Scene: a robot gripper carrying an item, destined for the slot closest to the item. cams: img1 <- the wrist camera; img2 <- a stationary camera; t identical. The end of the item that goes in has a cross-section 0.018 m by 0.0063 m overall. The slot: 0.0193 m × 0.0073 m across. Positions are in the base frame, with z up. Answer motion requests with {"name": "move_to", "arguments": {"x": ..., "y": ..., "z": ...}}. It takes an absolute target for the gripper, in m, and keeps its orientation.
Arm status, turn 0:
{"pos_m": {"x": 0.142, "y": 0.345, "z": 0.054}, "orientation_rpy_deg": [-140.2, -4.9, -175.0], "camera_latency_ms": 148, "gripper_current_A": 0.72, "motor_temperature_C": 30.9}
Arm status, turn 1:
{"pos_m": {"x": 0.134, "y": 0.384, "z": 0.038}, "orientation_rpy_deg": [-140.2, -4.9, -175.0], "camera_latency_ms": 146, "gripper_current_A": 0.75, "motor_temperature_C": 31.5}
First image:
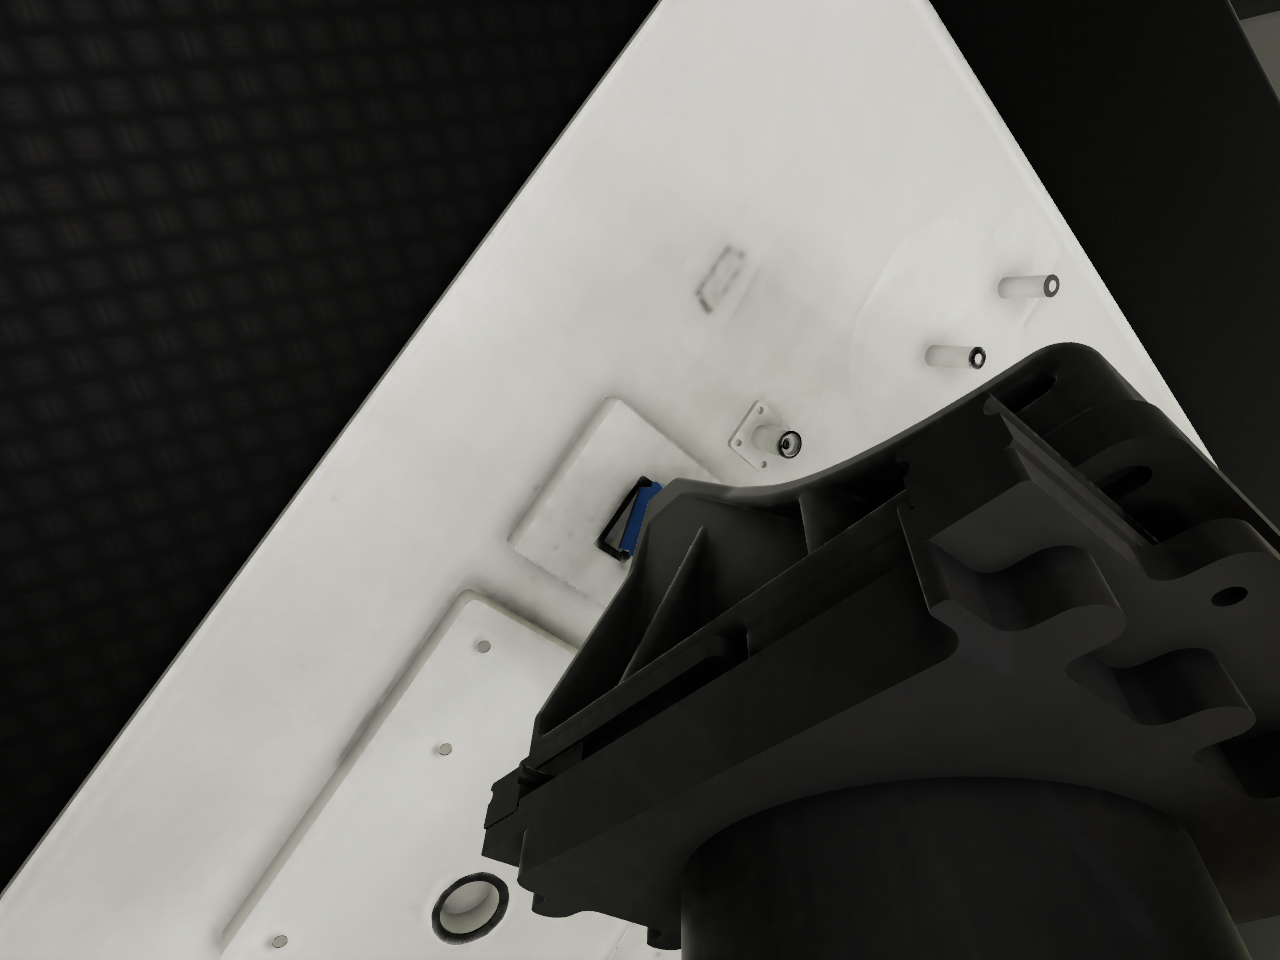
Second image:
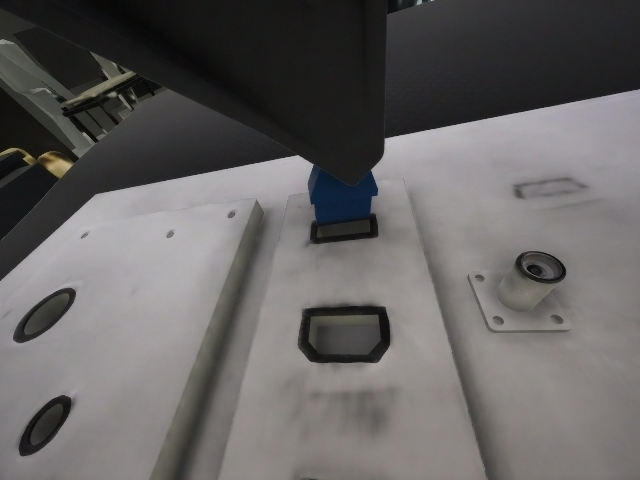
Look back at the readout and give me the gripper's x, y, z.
{"x": 0.134, "y": 0.384, "z": 0.038}
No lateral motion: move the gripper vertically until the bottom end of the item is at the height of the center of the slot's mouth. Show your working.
Now at {"x": 0.134, "y": 0.384, "z": 0.038}
Move by {"x": 0.000, "y": 0.000, "z": -0.005}
x: 0.134 + 0.000 = 0.134
y: 0.384 + 0.000 = 0.384
z: 0.038 - 0.005 = 0.033
Answer: {"name": "move_to", "arguments": {"x": 0.134, "y": 0.384, "z": 0.033}}
